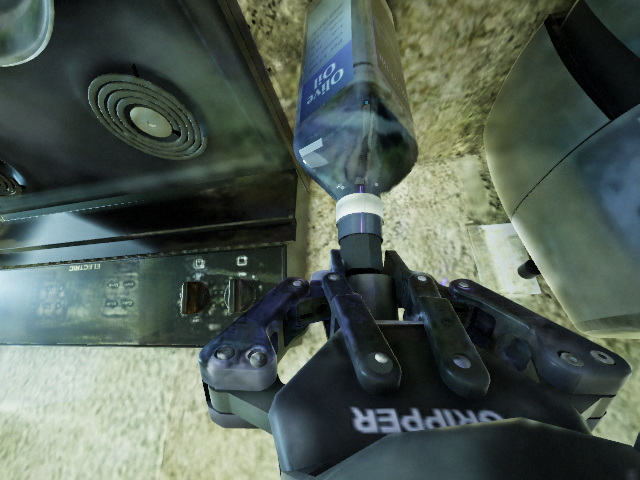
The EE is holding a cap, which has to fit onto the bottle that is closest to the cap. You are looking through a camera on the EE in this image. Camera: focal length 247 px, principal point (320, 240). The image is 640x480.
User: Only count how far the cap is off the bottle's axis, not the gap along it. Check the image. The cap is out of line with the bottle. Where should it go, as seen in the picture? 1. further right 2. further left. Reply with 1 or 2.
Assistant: 2
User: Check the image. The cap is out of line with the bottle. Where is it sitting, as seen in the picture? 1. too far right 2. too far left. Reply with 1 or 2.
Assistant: 1
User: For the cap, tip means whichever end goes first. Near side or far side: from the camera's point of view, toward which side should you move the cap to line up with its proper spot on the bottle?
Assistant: Near side
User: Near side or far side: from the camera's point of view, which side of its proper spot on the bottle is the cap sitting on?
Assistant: Far side
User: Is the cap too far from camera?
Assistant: Yes
